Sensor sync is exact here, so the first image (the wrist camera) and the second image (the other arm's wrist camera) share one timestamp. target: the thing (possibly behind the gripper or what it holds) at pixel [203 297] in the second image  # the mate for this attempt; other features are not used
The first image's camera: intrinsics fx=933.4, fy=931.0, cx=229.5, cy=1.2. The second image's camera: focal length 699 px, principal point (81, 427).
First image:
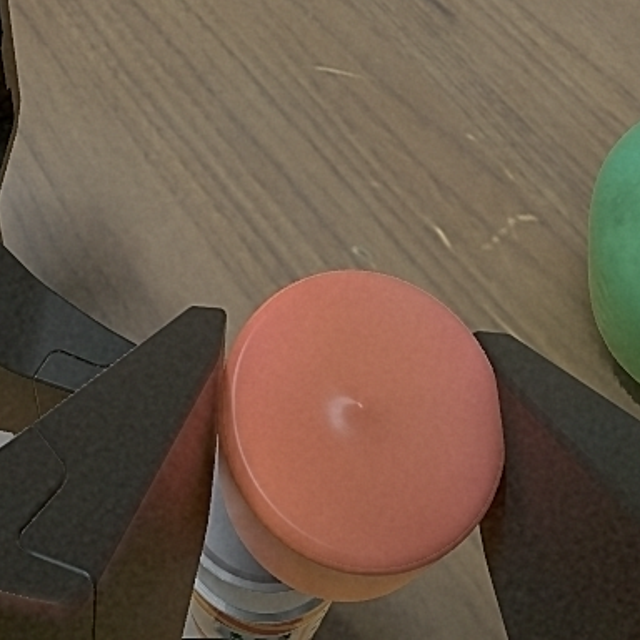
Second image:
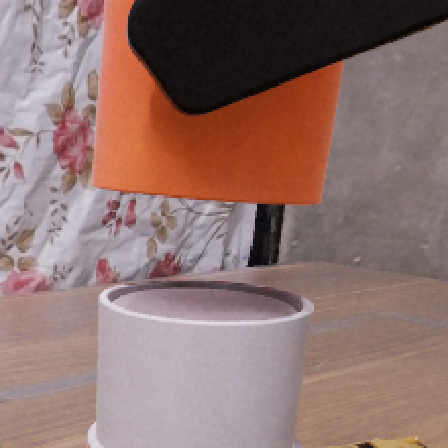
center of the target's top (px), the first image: (267, 476)
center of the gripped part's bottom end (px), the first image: (337, 460)
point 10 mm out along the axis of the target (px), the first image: (269, 455)
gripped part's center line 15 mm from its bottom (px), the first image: (351, 430)
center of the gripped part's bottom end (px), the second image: (203, 194)
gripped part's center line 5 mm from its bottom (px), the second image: (208, 150)
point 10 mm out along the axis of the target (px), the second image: (211, 208)
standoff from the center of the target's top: 11.0 mm
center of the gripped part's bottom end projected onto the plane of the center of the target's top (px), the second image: (196, 285)
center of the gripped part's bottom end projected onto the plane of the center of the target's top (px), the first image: (330, 483)
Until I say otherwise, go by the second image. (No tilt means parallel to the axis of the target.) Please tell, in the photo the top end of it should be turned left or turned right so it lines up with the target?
left
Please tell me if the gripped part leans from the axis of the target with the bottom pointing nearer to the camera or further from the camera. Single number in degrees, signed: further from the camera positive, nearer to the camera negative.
-1
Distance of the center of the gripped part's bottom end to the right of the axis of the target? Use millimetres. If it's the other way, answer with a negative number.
-1.0
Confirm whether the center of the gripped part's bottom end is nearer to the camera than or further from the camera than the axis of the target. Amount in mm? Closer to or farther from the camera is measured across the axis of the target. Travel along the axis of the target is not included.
7.7 mm further
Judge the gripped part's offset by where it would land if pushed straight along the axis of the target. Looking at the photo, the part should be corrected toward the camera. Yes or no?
Yes
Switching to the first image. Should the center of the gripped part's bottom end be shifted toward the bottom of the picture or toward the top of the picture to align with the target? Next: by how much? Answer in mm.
0.7 mm up
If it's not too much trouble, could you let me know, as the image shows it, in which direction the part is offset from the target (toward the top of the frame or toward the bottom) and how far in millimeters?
Toward the bottom of the frame, 0.7 mm
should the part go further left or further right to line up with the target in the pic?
further left
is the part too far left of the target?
no
